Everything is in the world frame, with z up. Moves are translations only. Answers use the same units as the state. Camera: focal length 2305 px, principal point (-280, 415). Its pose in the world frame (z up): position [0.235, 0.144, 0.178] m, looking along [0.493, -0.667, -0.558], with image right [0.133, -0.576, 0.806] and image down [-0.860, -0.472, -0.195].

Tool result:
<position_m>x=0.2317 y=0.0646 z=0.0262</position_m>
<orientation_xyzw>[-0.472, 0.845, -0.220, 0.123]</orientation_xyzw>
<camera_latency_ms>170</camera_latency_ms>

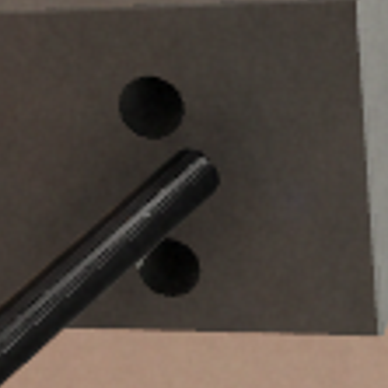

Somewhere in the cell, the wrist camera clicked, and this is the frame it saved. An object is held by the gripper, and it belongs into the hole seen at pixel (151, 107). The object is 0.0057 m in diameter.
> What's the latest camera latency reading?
170 ms
